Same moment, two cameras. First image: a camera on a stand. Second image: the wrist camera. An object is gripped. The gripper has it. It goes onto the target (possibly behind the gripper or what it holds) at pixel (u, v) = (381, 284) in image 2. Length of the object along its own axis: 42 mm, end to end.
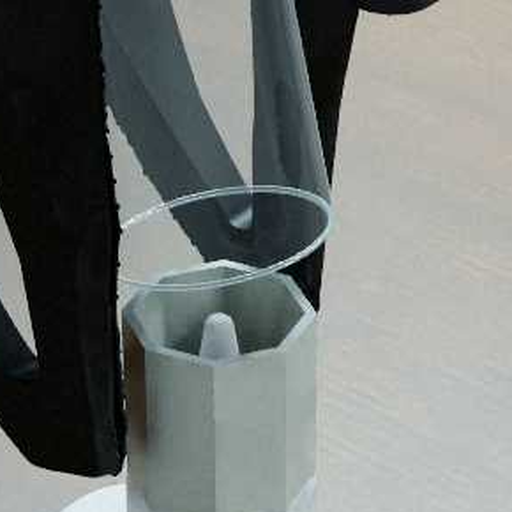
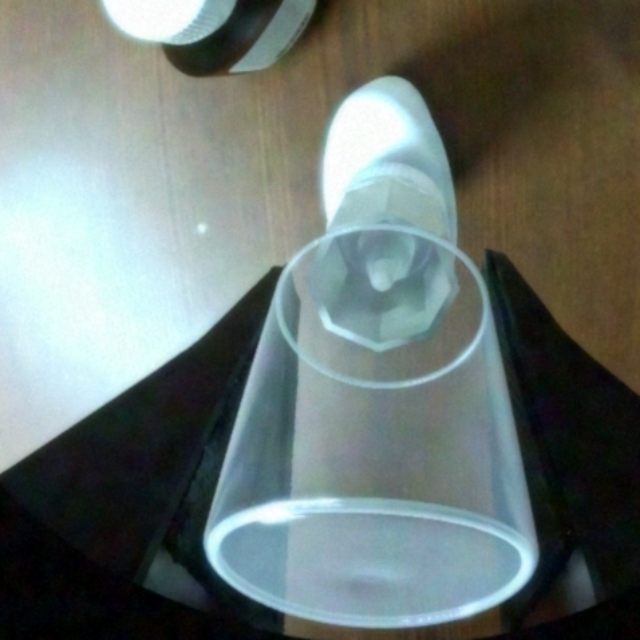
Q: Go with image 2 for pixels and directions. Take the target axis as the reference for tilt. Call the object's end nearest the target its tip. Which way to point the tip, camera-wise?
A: Away from the camera.

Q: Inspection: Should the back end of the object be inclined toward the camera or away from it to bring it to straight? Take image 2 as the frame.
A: The back end should be inclined 13° toward the camera.

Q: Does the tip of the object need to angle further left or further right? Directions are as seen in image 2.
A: Further right

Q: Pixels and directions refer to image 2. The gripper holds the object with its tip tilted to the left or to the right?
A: The tip is tilted to the left.

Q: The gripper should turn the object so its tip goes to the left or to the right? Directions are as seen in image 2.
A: So the tip goes to the right.
